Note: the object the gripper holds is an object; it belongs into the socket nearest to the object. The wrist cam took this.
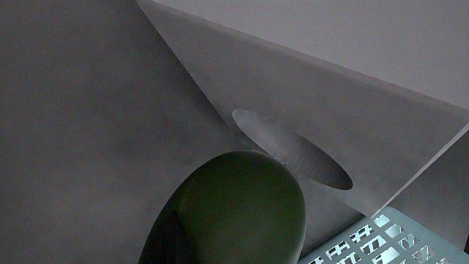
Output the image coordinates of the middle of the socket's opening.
(287, 151)
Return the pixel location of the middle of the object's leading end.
(277, 160)
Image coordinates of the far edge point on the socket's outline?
(280, 161)
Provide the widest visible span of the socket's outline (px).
141 px
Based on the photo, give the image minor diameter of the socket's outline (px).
33 px
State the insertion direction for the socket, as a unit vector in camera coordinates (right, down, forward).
[0.57, -0.80, 0.18]
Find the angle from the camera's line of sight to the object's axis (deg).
84.7 deg
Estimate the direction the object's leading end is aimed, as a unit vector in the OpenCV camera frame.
[0.56, -0.82, 0.09]
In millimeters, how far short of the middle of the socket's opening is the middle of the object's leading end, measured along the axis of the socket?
4.9 mm
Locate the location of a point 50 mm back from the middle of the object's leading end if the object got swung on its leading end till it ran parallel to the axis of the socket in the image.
(217, 251)
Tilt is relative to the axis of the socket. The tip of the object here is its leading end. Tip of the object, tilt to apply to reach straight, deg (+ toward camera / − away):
-5.3°
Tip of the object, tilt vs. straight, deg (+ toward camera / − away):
5.3°
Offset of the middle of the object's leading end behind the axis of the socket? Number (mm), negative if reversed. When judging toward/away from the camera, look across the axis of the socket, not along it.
7.5
